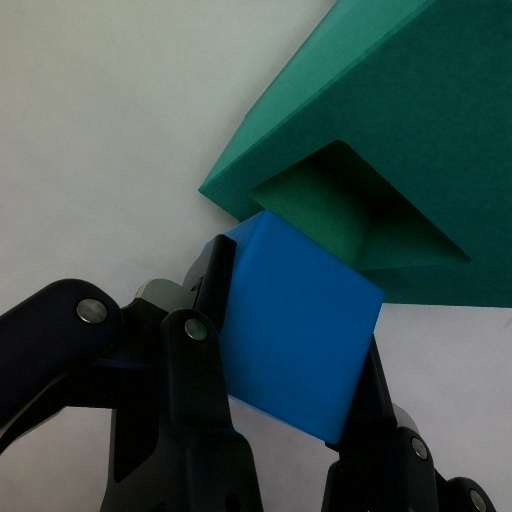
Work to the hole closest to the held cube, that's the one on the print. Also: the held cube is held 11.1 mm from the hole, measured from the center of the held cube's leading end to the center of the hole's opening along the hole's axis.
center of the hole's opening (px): (344, 223)
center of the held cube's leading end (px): (288, 263)
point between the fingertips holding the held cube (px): (282, 293)
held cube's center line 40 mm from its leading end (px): (242, 368)
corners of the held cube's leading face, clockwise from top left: (206, 240), (268, 205), (388, 291), (300, 300)
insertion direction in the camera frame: [0.46, -0.84, 0.30]
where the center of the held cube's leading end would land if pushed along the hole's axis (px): (301, 237)
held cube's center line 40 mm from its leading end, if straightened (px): (235, 365)
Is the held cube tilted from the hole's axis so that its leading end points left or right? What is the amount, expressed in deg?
left, 3.7°
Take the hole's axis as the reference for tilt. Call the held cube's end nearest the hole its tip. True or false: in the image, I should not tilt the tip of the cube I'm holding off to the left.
True
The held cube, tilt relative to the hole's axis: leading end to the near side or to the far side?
far side
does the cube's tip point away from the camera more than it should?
yes
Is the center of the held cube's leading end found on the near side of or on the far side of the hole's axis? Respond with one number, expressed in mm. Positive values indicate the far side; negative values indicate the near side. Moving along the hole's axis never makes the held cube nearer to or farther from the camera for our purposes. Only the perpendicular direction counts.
24.6
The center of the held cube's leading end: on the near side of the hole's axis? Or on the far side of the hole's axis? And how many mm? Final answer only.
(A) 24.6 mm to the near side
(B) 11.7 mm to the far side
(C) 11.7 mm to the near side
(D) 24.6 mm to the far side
D
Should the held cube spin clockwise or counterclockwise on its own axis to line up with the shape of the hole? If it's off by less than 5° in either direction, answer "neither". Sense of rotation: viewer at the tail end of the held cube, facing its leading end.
neither
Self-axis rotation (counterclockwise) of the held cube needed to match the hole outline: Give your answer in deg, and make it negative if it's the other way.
-0.7
